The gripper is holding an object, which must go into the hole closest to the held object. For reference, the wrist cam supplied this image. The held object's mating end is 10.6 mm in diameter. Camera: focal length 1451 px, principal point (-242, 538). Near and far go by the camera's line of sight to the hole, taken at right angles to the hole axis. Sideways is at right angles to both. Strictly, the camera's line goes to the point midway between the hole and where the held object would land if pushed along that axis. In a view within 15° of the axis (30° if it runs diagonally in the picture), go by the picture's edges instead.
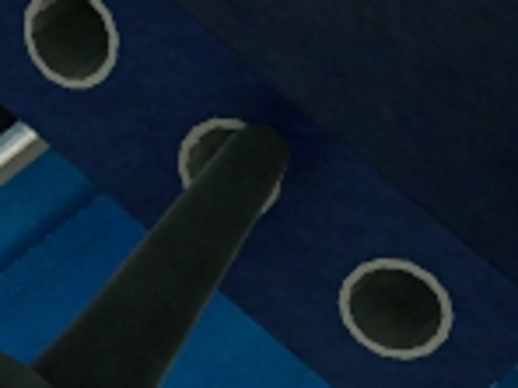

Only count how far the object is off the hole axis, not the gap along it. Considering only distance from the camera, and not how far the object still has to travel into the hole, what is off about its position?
It is too close to the camera
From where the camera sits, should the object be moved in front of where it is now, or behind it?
behind
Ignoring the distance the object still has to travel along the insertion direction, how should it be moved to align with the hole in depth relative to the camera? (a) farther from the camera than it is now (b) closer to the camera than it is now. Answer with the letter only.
a
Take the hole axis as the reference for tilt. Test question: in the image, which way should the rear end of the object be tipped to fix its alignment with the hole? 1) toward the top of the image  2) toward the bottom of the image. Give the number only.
1
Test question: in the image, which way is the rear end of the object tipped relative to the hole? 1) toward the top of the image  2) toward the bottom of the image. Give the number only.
2
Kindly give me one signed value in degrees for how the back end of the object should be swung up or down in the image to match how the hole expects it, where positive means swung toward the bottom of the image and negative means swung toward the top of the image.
-7°
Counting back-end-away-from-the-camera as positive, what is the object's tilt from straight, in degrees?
-3 degrees
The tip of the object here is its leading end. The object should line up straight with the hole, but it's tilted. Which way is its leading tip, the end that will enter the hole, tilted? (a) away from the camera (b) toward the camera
a
